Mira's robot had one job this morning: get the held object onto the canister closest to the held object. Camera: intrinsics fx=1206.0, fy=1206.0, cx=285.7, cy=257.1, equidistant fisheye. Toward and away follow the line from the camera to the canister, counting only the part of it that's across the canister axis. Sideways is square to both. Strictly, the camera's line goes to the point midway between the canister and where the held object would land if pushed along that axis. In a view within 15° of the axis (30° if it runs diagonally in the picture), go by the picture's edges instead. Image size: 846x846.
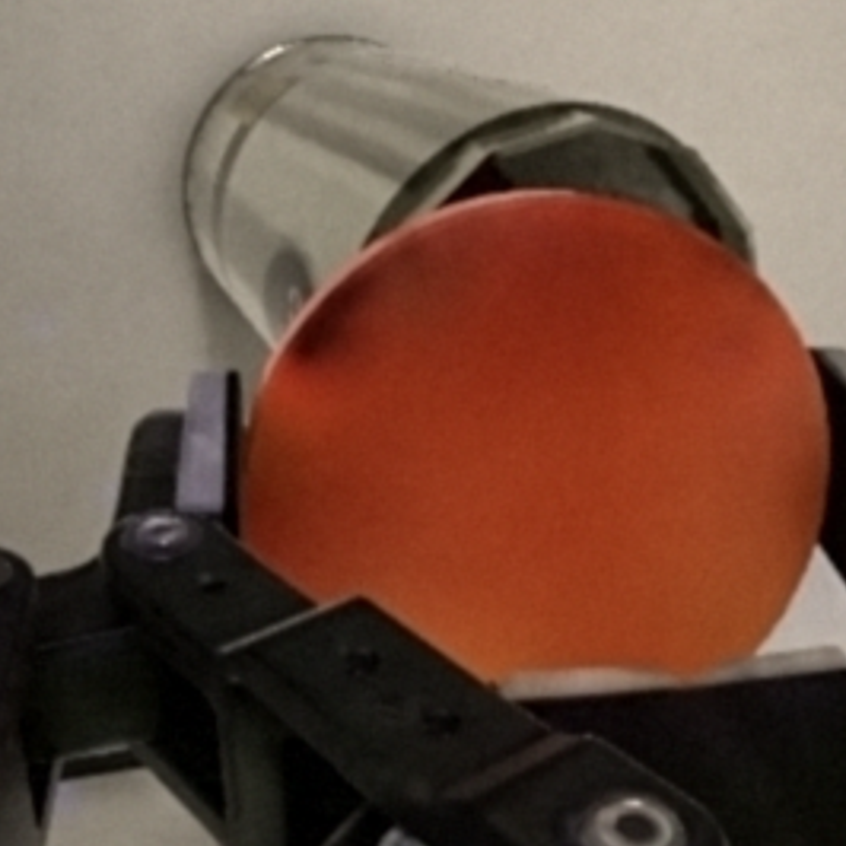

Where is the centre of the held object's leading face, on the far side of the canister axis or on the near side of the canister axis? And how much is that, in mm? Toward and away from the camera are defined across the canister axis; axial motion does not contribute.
10.2 mm to the near side

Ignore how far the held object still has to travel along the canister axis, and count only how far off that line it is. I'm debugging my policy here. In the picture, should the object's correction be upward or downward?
Upward

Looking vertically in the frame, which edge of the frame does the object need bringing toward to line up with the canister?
The top edge

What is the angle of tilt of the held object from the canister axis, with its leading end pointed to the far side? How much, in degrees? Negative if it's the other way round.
14.8

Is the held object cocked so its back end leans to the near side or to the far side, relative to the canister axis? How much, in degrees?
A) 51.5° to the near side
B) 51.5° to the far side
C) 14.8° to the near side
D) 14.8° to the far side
C

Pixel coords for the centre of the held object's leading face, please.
[532, 482]

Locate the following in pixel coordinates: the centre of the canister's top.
[582, 348]

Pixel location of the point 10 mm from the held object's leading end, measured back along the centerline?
[549, 508]

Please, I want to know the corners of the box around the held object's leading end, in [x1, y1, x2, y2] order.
[239, 190, 796, 732]

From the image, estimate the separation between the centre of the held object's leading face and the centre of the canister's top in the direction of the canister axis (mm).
24.5

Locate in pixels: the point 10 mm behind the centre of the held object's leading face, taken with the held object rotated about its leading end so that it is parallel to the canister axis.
[567, 514]
